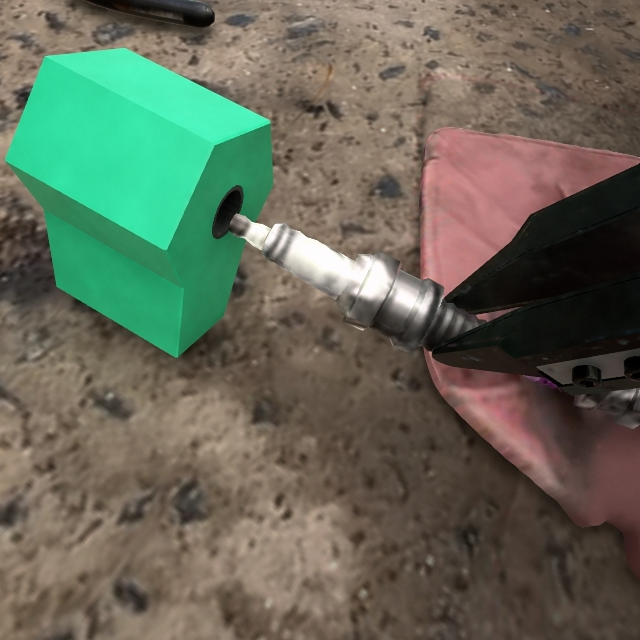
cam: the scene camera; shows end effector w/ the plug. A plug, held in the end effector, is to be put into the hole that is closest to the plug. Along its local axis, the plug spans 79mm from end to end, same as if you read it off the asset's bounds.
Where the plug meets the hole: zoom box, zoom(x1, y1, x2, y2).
zoom(150, 120, 370, 340)
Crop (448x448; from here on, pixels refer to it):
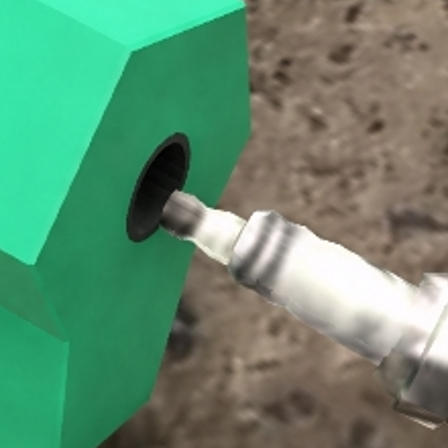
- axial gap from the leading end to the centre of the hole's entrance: 2.7 mm
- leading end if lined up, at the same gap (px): (176, 197)
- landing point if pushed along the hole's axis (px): (151, 199)
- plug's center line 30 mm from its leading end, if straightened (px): (363, 313)
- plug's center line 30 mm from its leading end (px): (369, 309)
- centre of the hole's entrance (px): (159, 188)
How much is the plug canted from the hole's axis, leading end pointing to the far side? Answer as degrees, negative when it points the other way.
-10
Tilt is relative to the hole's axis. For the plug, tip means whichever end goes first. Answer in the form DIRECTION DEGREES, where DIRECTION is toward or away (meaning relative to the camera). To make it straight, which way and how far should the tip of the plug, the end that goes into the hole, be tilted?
away 10
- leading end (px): (168, 208)
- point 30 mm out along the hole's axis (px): (352, 292)
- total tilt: 10°
